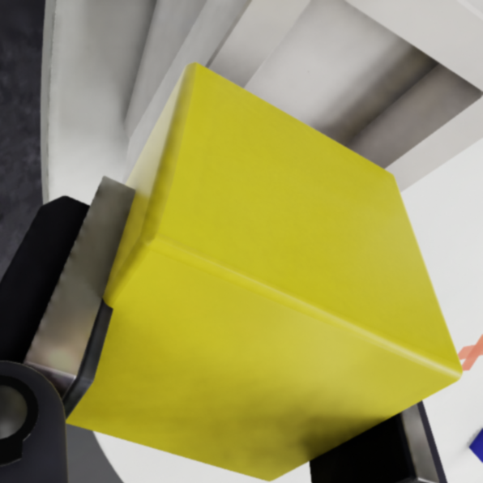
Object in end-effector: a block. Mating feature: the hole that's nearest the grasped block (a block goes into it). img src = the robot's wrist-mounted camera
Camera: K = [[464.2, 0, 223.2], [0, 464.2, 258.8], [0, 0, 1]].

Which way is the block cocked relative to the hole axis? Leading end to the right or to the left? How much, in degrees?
2° left

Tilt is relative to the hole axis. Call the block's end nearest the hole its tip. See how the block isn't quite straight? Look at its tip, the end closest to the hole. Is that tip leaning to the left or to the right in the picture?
Left

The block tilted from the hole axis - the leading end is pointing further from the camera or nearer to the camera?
further

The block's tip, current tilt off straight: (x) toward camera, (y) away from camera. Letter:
y

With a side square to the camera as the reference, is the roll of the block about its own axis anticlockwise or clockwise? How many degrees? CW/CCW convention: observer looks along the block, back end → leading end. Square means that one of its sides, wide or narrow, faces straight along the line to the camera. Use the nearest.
29° clockwise

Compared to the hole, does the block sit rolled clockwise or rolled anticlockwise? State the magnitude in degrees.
1° anticlockwise

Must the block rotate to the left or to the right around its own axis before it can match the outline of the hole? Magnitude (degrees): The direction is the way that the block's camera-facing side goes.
1° right

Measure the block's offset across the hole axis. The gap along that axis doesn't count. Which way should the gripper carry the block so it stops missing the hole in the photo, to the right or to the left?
It should carry it to the right.

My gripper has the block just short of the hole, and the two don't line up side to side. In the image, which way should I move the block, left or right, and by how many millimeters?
Right, 24 mm

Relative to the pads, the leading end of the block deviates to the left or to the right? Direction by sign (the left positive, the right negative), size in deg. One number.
0

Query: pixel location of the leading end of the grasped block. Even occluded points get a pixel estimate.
(237, 205)

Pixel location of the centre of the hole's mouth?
(333, 120)

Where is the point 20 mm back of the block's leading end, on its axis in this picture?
(235, 268)

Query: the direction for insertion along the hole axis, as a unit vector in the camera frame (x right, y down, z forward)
[0.03, -0.87, 0.49]

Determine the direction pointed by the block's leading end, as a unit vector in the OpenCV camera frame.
[0.04, -0.71, 0.71]

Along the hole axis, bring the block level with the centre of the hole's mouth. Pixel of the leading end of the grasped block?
(239, 120)

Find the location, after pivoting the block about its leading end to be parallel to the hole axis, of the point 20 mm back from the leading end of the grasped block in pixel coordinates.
(236, 283)

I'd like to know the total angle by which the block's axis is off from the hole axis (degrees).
15
